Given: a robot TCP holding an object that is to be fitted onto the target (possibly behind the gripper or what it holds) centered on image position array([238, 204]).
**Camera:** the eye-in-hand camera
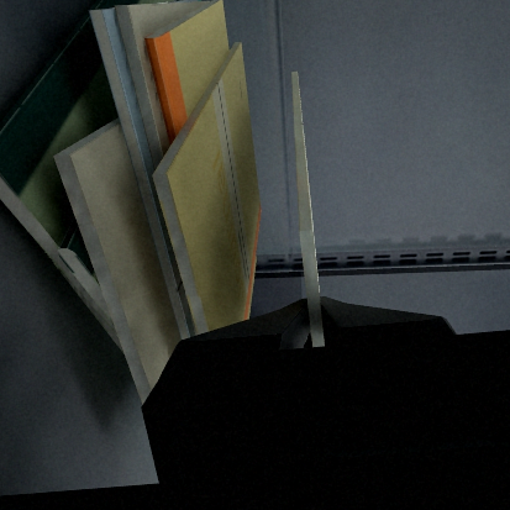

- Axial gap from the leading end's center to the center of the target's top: 28.6 mm
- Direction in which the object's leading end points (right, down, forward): [-1.00, 0.09, 0.03]
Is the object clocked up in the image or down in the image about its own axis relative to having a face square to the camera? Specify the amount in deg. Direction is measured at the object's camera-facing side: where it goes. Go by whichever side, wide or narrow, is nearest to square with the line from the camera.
Down, 35°
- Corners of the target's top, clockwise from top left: [241, 40], [261, 214], [234, 427], [167, 173]
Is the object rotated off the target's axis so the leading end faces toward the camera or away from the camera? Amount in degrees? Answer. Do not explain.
Away, 1°
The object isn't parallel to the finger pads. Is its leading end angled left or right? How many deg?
Hard to tell from this view: somewhere between 112° left and 80° left. I'd look again from closer, or from another side.
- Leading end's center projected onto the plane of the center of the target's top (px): [243, 233]
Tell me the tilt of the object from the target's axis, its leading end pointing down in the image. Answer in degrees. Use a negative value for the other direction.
3
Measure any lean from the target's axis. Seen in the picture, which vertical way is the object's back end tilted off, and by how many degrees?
Up, 3°
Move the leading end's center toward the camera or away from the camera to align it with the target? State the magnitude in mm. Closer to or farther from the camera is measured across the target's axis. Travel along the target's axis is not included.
Can't tell exactly from this view: somewhere between 20.0 mm toward and 7.0 mm toward. A closer look or another angle would help.
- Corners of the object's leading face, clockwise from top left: [291, 72], [307, 230], [324, 442], [299, 231]
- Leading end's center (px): [305, 230]
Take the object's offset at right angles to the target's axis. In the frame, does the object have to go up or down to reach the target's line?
It has to go up in the frame.
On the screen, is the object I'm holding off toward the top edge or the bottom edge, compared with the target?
bottom
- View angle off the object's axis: 89°
